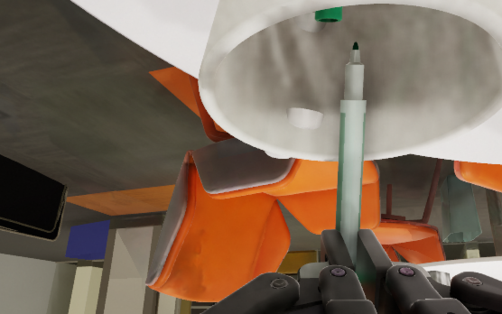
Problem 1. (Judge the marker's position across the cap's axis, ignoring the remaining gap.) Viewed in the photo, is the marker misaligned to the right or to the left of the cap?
Right
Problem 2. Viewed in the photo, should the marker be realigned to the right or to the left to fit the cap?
Left
